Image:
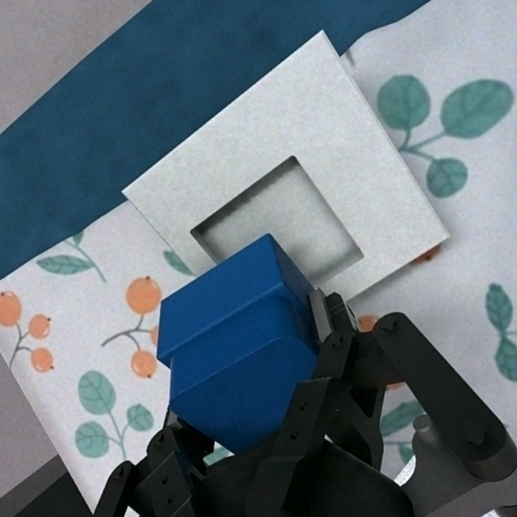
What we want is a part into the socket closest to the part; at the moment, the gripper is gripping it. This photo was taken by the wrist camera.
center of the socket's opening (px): (277, 244)
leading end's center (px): (250, 306)
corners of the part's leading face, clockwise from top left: (159, 300), (268, 230), (333, 311), (235, 366)
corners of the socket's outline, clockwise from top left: (188, 231), (293, 154), (365, 256), (264, 321)
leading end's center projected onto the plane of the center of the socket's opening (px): (251, 294)

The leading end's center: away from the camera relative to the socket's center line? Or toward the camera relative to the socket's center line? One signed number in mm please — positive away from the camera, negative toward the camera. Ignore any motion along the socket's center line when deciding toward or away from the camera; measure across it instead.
28.0

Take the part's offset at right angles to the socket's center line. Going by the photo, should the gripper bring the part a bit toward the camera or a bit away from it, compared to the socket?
A bit toward the camera, 28.0 mm.

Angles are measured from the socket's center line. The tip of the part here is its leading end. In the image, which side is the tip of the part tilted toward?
Left

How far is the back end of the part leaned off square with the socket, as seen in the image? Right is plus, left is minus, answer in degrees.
8°

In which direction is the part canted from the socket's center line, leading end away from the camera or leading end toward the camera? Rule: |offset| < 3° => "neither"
toward

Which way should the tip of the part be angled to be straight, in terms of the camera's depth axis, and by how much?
Away from the camera, 14°

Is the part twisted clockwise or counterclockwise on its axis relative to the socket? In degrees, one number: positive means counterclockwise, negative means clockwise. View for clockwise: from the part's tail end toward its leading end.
-2

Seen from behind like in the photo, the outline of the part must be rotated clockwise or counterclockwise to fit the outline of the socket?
counterclockwise
